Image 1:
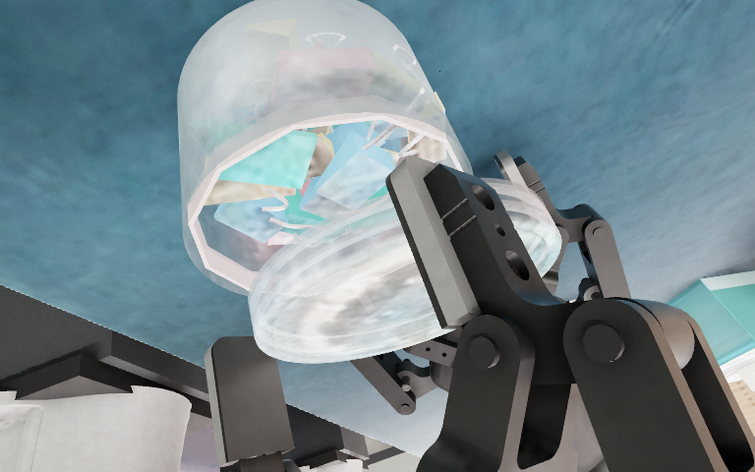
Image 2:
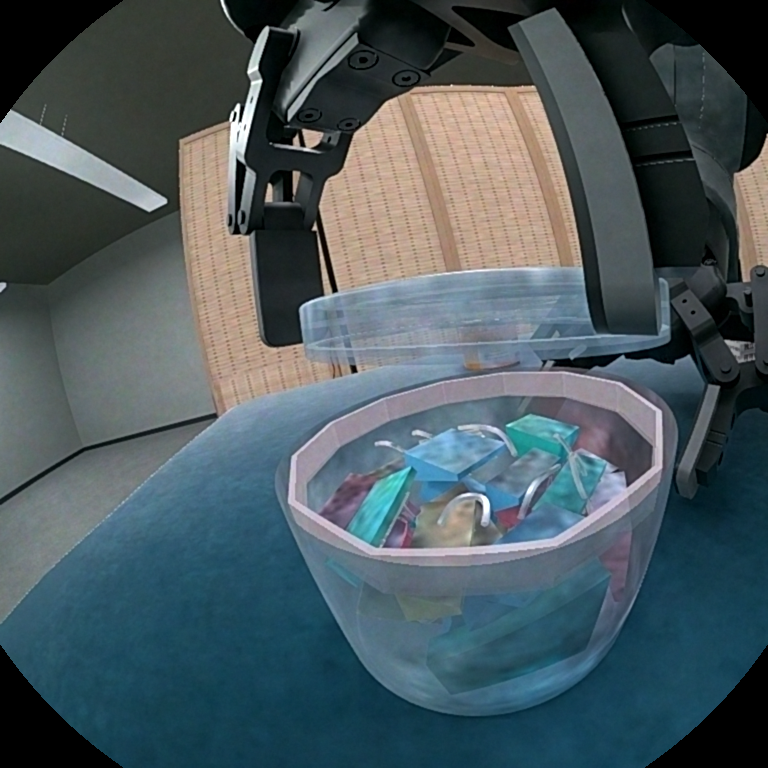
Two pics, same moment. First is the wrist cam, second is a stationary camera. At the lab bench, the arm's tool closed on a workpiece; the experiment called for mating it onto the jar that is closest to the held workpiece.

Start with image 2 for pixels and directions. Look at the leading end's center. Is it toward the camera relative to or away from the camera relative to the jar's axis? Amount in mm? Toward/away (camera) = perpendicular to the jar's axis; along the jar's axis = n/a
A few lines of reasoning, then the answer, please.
Image 2: leading end at [487, 334], jar at [471, 421]
Image 1: leading end at [401, 272], jar at [336, 224]
Let g be the gap along the axis, d the offset away from image 2's camera, and s the offset to the right in image 2
s ≈ 7.7 mm
In image 2 it looks 23.8 mm out along the axis: 0.93 g + 0.37 d - 0.02 s = 23.8
In image 1 it looks 16.8 mm across the axis (right is positive): 0.99 d - 0.15 s = 16.8
Solving: g = 18.5 mm, d = 18.1 mm
So: 18.1 mm away
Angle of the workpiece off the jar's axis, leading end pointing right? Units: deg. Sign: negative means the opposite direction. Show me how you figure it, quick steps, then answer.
Leading end at [487, 334]
10 mm back along its center line: [484, 299]
If it were straight, that would be at [480, 299]
The difference has a component of 3.5 px right
At about 3.45 px/mm, that's 3.5 / 3.45 = 1.0 mm
Its back end leans asin(1.0 / 10) = 6° that way, so its leading end points left
So: -6
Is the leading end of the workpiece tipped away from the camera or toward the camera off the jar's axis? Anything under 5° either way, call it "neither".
neither
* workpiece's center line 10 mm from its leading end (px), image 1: [410, 298]
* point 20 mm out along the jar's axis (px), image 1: [350, 274]
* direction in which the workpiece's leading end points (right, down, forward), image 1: [-0.29, -0.84, 0.46]
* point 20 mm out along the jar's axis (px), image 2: [458, 342]
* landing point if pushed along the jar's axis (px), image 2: [496, 395]
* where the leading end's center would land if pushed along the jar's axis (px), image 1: [386, 229]
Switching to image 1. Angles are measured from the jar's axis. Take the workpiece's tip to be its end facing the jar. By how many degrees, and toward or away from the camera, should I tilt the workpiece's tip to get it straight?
6 degrees, away from the camera.
